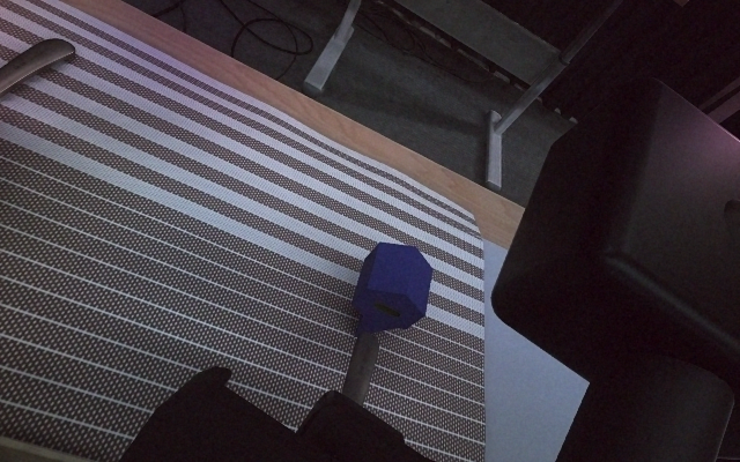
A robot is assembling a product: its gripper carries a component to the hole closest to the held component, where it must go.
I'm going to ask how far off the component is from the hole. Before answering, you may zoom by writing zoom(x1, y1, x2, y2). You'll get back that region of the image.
zoom(280, 250, 460, 430)
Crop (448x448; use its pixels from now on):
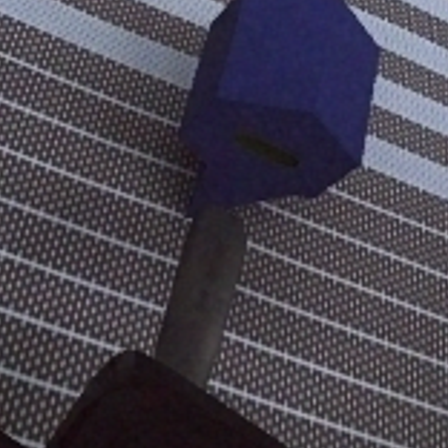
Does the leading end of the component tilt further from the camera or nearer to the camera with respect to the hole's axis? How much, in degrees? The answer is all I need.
29° further
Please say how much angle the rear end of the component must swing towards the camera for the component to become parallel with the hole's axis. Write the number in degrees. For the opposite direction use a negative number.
-29
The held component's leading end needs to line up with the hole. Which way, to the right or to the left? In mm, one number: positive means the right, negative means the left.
5.9
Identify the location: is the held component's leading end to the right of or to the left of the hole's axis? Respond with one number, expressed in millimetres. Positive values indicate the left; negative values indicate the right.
5.9
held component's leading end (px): [225, 212]
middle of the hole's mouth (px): [267, 150]
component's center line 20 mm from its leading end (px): [209, 265]
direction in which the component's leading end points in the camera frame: [0.16, -0.31, 0.94]
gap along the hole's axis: 17.8 mm
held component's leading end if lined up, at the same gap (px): [251, 219]
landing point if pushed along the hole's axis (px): [242, 144]
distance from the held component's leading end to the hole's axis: 5.9 mm
